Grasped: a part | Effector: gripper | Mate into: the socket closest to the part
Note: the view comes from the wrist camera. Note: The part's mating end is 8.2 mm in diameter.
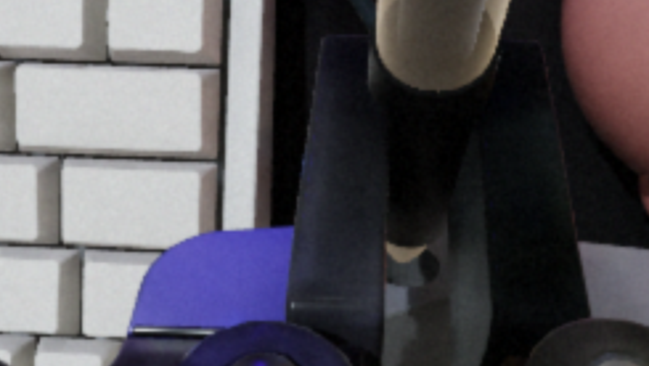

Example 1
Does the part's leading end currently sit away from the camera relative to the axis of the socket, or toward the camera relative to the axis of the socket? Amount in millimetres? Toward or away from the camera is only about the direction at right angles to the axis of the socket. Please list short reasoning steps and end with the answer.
Leading end at (402, 251), socket at (405, 264)
Gap along the axis ≈ 5.5 mm
Pushed straight in, it lands at (399, 278)
Its miss has a component of 14.0 px toward the camera
Scale that way ≈ 4.04 px/mm
Offset = 14.0 / 4.04 = 3.5 mm
Final answer: Toward, 3.5 mm
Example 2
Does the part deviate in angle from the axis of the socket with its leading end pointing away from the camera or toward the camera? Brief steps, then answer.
If it were straight, the part would be seen about 52° from end-on
It's seen about 18° from end-on
Its back end leans 52 - 18 = 34° toward the camera, so its leading end points away from the camera
Final answer: Away
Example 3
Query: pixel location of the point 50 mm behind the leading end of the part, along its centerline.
(430, 72)
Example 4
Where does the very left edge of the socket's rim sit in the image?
(371, 261)
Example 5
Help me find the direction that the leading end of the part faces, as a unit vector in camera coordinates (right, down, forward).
[0.05, 0.22, 0.97]
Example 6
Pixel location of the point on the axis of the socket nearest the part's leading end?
(408, 237)
